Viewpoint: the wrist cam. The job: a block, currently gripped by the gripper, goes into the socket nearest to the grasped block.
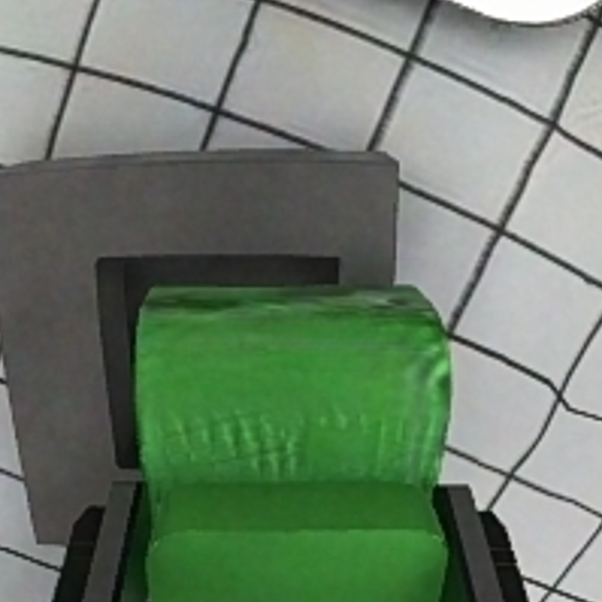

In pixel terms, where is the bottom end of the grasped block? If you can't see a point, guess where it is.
x=283, y=405
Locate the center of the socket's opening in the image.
x=220, y=371
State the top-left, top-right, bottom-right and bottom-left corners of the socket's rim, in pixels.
x=92, y=257, x=345, y=256, x=335, y=477, x=114, y=469
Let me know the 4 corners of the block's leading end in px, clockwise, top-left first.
x=147, y=285, x=417, y=284, x=397, y=511, x=165, y=512
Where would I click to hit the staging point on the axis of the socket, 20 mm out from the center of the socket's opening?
x=211, y=400
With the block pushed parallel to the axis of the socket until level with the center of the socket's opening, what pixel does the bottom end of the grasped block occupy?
x=286, y=370
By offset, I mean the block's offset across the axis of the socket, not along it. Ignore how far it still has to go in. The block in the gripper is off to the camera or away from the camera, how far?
To the camera, 4 mm.
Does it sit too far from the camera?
No.
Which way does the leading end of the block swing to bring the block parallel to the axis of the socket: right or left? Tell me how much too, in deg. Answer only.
right, 4°
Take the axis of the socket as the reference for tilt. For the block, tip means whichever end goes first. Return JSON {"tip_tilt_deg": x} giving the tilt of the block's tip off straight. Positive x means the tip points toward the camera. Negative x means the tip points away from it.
{"tip_tilt_deg": -2}
